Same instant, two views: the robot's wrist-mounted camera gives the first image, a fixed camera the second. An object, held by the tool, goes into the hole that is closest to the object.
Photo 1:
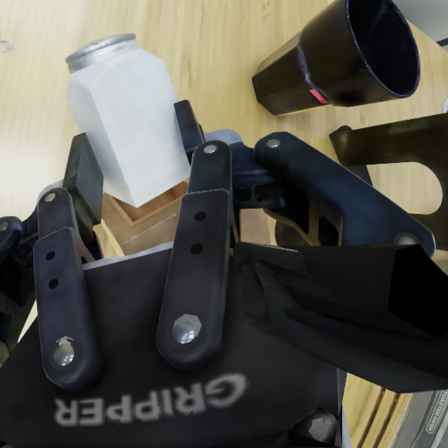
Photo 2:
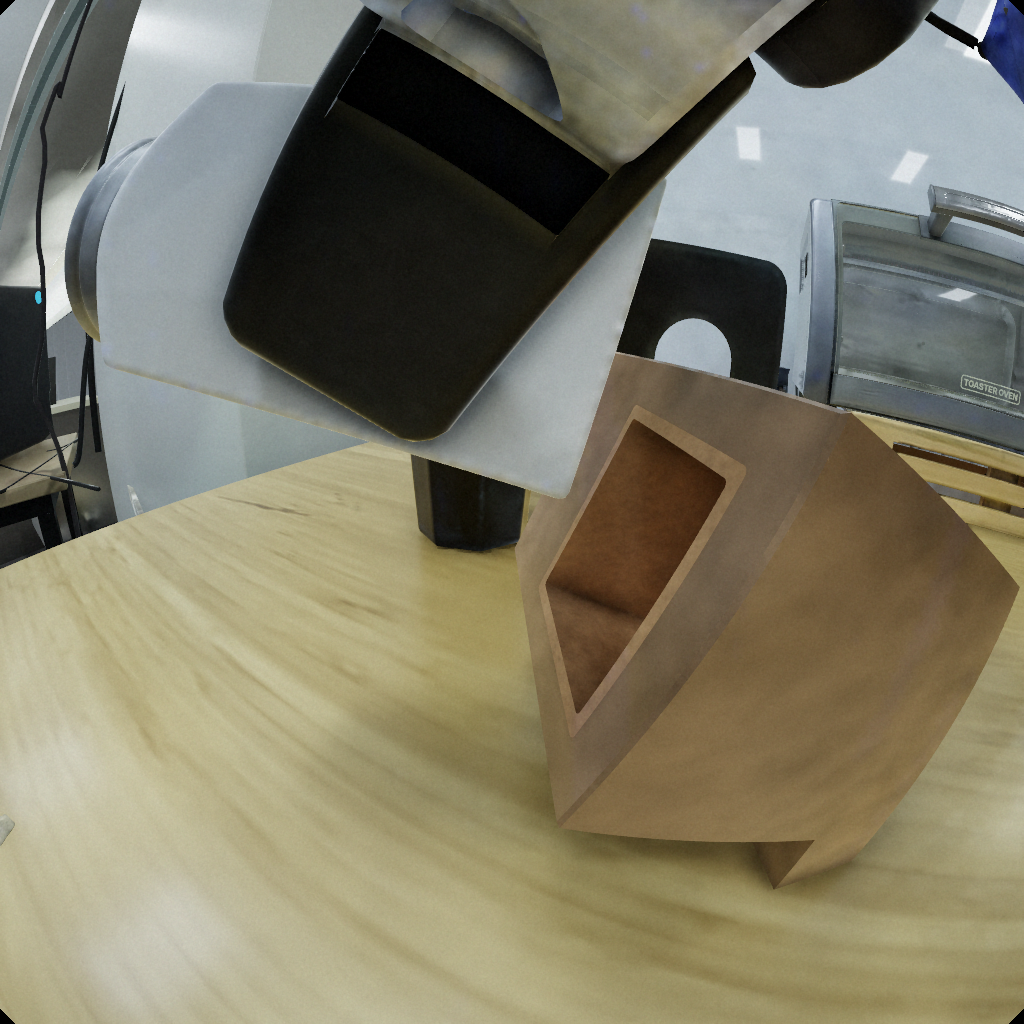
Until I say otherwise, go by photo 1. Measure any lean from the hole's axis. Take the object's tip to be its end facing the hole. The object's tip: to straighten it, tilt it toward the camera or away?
Away, by 7°.

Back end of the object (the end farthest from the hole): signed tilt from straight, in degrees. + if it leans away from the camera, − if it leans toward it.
7°

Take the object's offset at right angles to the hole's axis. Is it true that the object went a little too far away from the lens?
No

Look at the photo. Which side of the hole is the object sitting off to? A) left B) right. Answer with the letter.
B

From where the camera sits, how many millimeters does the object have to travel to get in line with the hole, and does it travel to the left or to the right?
1.8 mm, to the left

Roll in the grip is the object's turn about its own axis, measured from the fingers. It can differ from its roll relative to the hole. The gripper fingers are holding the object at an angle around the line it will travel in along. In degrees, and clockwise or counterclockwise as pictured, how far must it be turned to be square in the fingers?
34 degrees, clockwise

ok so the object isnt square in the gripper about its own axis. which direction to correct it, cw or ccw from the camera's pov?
cw

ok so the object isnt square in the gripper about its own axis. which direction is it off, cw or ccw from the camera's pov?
ccw

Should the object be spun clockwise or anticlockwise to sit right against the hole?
clockwise
